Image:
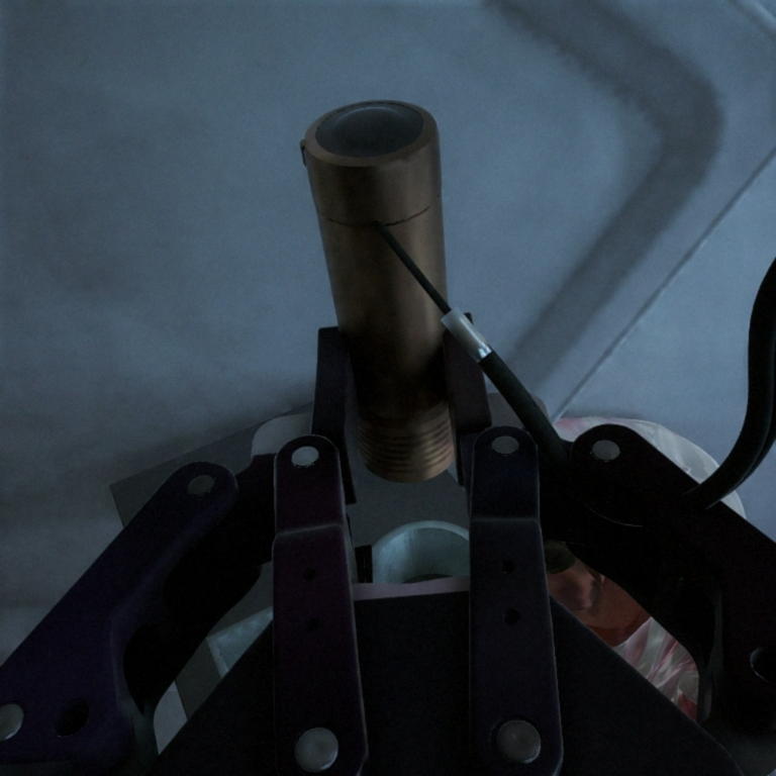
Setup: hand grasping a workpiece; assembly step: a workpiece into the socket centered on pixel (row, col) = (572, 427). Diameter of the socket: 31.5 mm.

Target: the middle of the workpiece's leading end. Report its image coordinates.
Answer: x=408, y=443
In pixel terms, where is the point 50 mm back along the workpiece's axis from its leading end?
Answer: x=390, y=300
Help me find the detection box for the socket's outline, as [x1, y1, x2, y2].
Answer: [371, 527, 484, 622]
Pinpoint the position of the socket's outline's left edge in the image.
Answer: x=371, y=579
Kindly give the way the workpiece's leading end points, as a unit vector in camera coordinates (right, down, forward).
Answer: [0.10, 0.69, 0.72]
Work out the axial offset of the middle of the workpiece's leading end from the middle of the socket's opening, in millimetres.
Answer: 32.5 mm
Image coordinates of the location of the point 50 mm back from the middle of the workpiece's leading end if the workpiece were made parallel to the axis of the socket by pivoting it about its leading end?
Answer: x=389, y=288
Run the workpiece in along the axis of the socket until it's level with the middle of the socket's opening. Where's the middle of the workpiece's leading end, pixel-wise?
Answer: x=418, y=520
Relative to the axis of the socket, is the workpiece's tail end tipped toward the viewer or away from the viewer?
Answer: Toward
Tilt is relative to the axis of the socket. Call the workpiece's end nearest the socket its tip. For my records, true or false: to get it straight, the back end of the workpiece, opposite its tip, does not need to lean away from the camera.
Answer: False
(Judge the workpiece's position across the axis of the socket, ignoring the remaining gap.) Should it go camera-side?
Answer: Yes.
